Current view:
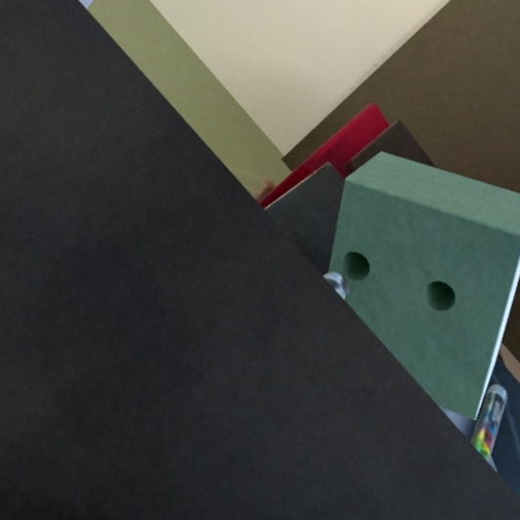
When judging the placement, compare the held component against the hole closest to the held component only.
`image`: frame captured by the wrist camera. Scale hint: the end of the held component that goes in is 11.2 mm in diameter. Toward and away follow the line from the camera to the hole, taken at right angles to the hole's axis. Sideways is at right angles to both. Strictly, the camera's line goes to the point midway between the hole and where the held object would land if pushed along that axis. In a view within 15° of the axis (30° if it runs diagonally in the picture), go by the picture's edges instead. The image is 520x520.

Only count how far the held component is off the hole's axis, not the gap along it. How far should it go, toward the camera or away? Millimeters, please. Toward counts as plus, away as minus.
-7.3 mm
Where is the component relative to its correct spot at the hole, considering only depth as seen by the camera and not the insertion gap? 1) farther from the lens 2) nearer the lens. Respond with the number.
2
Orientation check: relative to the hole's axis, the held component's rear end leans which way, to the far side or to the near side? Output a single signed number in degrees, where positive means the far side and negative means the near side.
-14.8
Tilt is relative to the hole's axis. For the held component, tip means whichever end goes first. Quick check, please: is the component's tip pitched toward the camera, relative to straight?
No
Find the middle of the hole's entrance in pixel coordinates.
(355, 266)
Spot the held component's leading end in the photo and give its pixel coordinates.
(334, 285)
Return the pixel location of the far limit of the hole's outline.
(346, 276)
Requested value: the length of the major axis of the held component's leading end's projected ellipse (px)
31 px
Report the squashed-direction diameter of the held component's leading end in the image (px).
29 px
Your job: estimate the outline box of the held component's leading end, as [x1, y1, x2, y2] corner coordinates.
[319, 271, 349, 300]
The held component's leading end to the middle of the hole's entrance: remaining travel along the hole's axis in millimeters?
29.4 mm
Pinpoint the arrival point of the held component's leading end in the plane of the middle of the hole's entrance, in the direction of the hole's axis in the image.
(364, 253)
